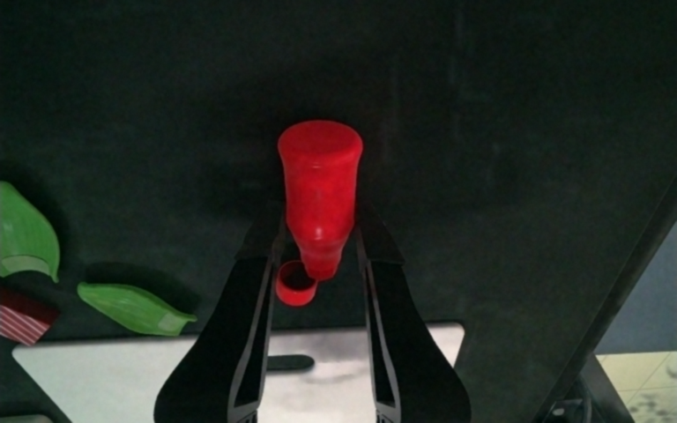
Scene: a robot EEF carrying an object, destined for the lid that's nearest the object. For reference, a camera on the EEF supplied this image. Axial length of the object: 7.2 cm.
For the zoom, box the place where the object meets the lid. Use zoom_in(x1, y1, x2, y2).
zoom_in(240, 170, 370, 300)
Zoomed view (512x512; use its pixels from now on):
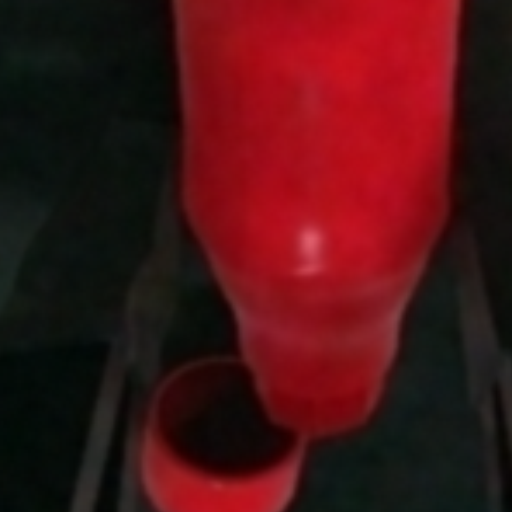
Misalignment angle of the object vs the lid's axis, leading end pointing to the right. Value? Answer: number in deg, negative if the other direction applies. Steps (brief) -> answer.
Leading end at [319, 387]
50 mm back along its center line: [318, 59]
If it were straight, that would be at [401, 68]
The difference has a component of 83.3 px to the left
At about 9.91 px/mm, that's 83.3 / 9.91 = 8.4 mm
Its tail end leans asin(8.4 / 50) = 10° that way, so its leading end points to the right
So: +10
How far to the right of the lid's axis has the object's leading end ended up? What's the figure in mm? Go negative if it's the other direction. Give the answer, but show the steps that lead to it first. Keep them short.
Leading end at [319, 387], lid at [229, 416]
Gap along the axis ≈ 7.2 mm
Pushed straight in, it lands at [309, 424]
Its miss has a component of 79.8 px to the right
Scale that way ≈ 7.84 px/mm
Offset = 79.8 / 7.84 = 10.2 mm
So: +10.2
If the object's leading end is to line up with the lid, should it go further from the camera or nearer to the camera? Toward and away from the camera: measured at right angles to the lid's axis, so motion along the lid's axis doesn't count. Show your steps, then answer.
Leading end at [319, 387], lid at [229, 416]
Gap along the axis ≈ 7.2 mm
Pushed straight in, it lands at [309, 424]
Its miss has a component of 10.2 px further from the camera
Scale that way ≈ 6.26 px/mm
Offset = 10.2 / 6.26 = 1.6 mm
So: nearer
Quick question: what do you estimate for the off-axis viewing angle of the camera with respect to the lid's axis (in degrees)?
39
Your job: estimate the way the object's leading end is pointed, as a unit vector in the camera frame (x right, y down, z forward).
[-0.03, 0.76, 0.65]
